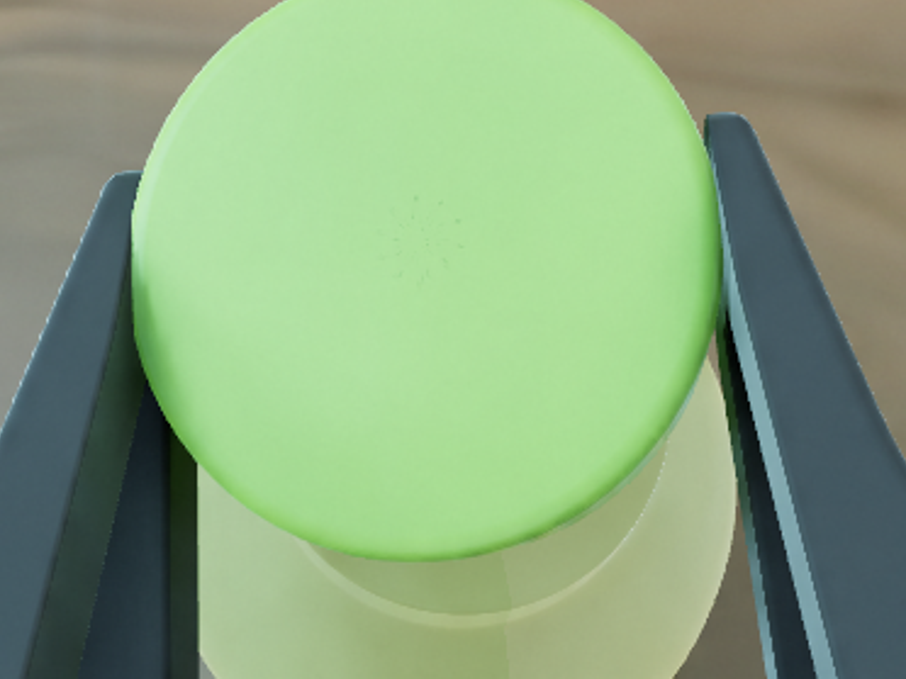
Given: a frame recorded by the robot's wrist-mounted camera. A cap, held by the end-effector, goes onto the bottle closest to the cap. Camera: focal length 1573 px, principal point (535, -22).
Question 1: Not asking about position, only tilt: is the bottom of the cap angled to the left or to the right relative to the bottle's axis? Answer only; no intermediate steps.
Right

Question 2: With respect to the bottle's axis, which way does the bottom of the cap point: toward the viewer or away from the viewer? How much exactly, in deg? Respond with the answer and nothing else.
11° away

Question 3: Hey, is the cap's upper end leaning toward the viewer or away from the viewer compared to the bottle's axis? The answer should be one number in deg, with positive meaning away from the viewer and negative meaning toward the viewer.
-11

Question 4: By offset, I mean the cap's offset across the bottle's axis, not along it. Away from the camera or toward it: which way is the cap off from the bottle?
away

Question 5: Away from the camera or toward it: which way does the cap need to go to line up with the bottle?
toward

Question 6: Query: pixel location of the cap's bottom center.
(453, 279)

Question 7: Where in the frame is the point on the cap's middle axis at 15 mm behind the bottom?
(431, 254)

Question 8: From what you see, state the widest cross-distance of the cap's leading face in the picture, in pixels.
530

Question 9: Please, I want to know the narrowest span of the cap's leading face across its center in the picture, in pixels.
512

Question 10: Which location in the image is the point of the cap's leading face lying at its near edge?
(415, 554)

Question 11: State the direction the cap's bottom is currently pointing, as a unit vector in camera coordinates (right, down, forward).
[0.07, 0.32, 0.94]

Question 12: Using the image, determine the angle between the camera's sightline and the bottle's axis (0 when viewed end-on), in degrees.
14

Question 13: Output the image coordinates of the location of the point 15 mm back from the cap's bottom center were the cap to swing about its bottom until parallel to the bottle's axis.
(460, 223)

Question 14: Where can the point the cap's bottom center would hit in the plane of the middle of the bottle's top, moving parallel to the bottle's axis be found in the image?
(447, 325)
